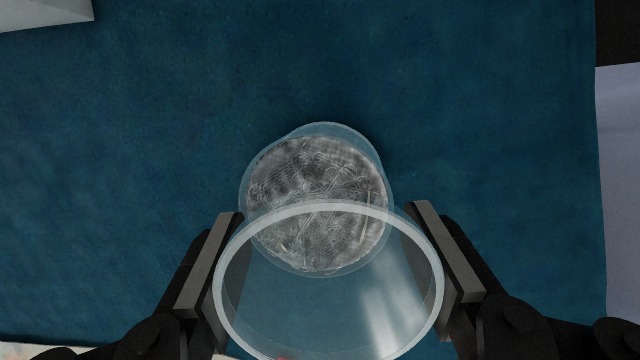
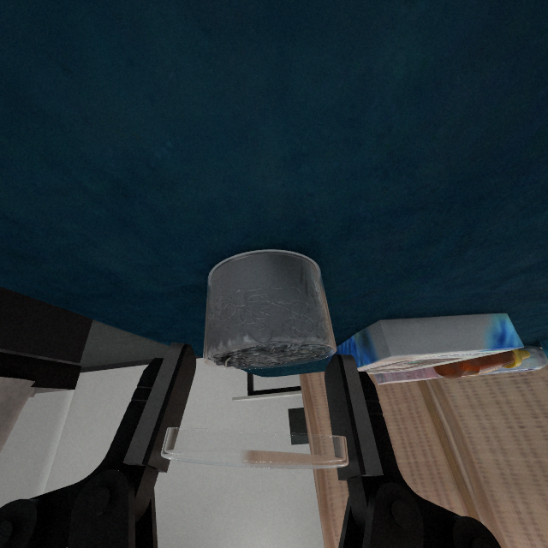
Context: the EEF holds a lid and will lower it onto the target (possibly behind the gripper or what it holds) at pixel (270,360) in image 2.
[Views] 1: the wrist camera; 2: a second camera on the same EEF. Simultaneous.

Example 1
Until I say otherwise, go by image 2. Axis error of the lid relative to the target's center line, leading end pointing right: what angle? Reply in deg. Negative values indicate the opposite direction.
7

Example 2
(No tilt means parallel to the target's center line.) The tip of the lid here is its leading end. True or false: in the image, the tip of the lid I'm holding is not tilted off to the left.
True

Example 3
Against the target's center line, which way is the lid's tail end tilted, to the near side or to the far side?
Near side

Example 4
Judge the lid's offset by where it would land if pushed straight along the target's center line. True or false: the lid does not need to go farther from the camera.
False
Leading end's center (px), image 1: x=327, y=283
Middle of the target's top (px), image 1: x=313, y=212
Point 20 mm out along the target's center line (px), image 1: x=302, y=241
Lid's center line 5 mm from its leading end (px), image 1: x=328, y=297
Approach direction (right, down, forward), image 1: [0.13, -0.31, 0.94]
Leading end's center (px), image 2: x=257, y=432
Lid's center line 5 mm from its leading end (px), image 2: x=256, y=450
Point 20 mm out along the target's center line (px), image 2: x=274, y=412
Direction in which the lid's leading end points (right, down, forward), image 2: [0.04, -0.82, 0.57]
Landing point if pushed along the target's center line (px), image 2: x=254, y=357
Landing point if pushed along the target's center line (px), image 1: x=334, y=237
